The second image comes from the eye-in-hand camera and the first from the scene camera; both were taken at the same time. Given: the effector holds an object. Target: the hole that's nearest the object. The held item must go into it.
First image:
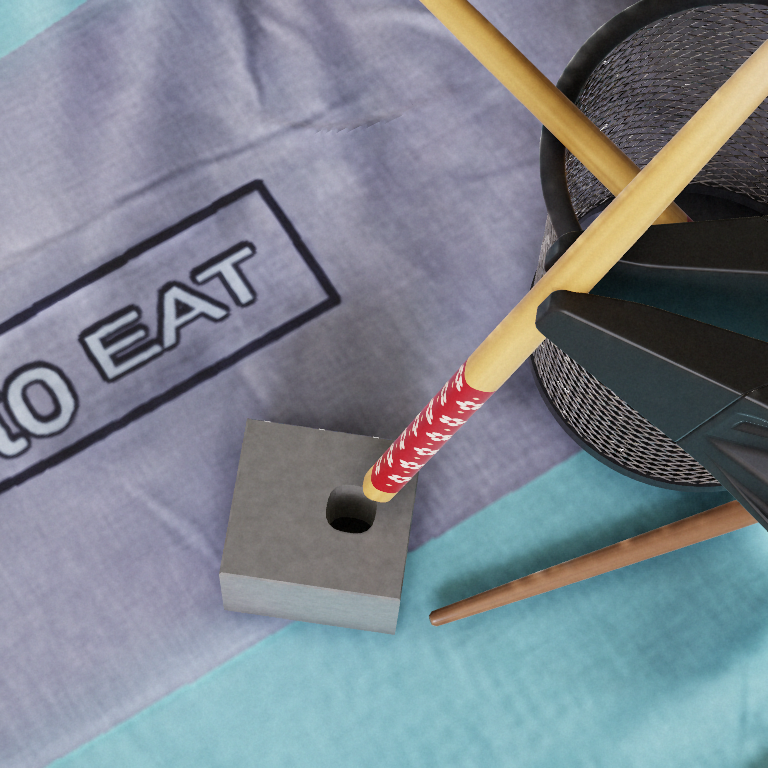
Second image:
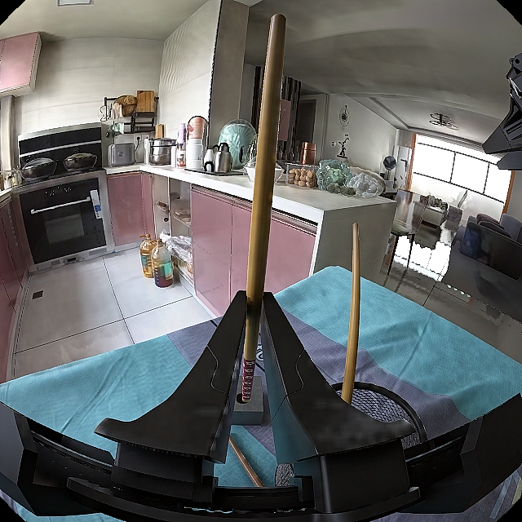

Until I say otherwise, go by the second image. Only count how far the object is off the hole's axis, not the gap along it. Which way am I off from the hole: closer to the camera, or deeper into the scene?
Closer to the camera.
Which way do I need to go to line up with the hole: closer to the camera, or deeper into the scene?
Deeper into the scene.
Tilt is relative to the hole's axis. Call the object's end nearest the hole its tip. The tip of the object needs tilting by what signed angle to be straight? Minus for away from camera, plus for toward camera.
+12°
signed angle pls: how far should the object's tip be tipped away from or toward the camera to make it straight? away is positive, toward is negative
-12°
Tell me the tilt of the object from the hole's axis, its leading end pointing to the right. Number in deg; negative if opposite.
0
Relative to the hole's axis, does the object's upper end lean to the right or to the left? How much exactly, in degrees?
0 degrees
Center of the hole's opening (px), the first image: (351, 508)
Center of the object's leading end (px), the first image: (378, 486)
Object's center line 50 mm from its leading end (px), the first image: (436, 424)
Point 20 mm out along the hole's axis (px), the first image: (353, 481)
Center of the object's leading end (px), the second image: (246, 398)
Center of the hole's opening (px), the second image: (242, 398)
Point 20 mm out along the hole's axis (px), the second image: (243, 387)
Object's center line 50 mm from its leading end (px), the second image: (248, 377)
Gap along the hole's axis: 8.9 mm
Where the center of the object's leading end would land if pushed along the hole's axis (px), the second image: (246, 403)
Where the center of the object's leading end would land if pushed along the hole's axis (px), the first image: (376, 498)
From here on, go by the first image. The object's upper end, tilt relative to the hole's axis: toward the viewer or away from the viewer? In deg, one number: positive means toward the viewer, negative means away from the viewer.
2
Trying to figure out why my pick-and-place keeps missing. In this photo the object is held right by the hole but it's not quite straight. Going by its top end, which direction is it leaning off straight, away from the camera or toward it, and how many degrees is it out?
Toward the camera, 2°
